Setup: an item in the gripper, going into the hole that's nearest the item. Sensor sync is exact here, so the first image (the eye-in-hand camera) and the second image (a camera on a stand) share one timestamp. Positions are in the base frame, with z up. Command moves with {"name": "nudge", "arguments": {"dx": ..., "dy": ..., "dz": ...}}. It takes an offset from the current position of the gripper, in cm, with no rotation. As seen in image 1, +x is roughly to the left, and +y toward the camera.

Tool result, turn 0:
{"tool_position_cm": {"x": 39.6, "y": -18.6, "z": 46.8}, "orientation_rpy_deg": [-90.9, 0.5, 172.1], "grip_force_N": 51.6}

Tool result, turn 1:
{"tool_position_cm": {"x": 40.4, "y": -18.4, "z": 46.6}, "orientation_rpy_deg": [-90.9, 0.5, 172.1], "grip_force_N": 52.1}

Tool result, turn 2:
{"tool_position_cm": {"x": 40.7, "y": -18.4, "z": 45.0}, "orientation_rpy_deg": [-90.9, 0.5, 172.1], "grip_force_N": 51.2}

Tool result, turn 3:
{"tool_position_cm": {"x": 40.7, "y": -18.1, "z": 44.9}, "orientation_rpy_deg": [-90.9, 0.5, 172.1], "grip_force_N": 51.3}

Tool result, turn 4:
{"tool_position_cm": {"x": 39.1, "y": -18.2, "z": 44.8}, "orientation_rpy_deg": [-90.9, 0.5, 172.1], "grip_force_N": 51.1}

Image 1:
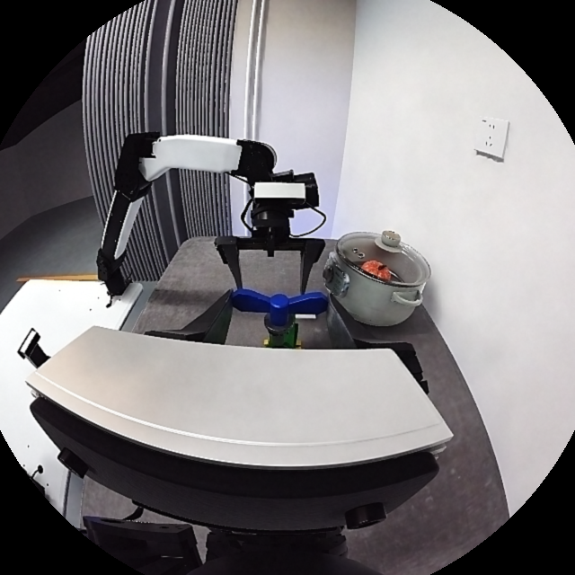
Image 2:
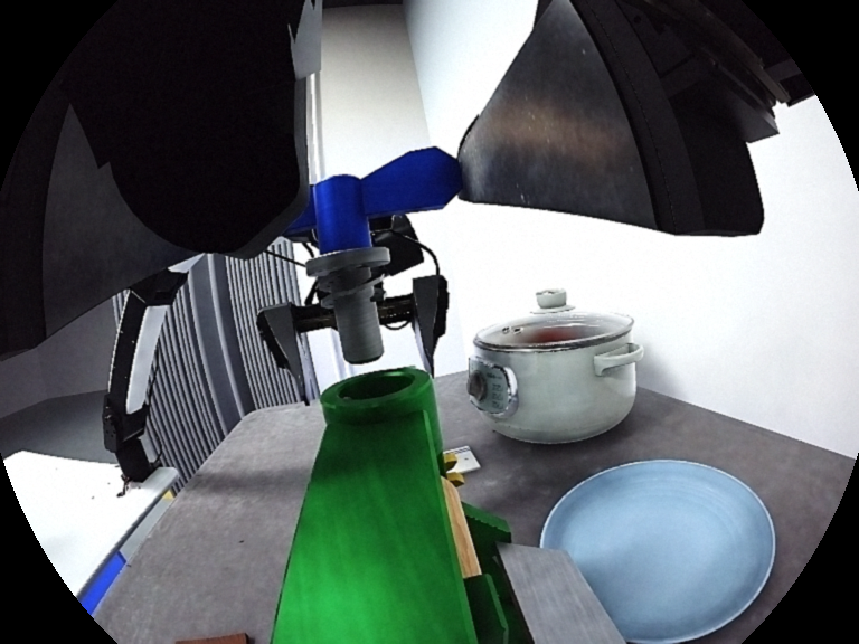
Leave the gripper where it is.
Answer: {"name": "nudge", "arguments": {"dx": 0.0, "dy": 0.0, "dz": 0.0}}
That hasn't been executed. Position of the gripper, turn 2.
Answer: {"x": 40.7, "y": -18.4, "z": 45.0}
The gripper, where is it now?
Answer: {"x": 39.1, "y": -18.2, "z": 44.8}
